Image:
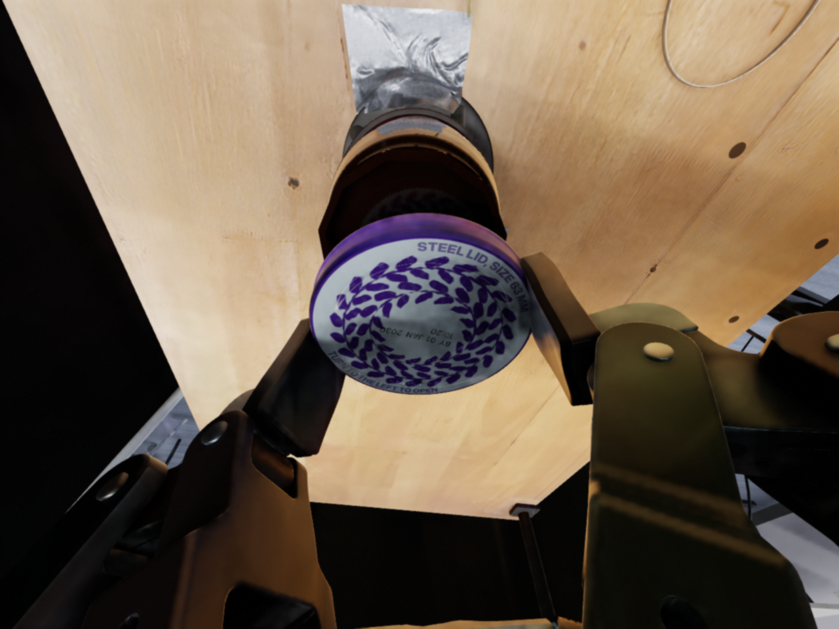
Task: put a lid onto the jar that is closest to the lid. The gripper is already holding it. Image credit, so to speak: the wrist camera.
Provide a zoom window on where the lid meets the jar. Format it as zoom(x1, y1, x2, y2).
zoom(210, 90, 610, 490)
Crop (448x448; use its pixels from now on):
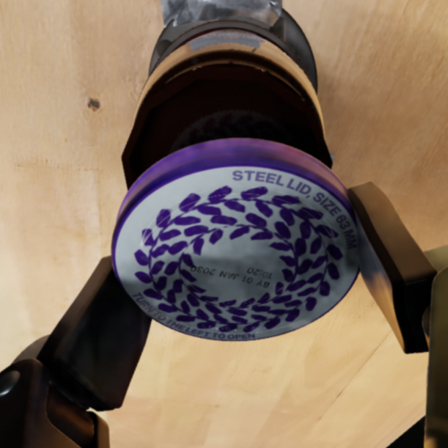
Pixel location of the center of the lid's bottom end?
(237, 252)
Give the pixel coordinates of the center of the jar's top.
(227, 186)
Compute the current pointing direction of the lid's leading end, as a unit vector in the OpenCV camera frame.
[-0.02, -0.68, 0.74]
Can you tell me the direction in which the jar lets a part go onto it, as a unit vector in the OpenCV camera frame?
[0.00, -0.59, 0.81]
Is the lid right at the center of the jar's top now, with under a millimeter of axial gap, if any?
No
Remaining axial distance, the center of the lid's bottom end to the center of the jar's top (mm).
13 mm
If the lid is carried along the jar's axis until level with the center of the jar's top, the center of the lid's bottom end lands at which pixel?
(237, 228)
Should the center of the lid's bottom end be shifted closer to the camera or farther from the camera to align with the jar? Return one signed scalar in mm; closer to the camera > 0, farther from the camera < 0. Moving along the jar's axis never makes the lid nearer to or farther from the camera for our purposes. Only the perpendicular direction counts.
14
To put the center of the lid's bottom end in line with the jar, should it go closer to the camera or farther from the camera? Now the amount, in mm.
Closer, 14 mm
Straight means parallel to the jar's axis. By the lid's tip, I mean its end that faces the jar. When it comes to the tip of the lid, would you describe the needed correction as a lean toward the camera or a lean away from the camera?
Away
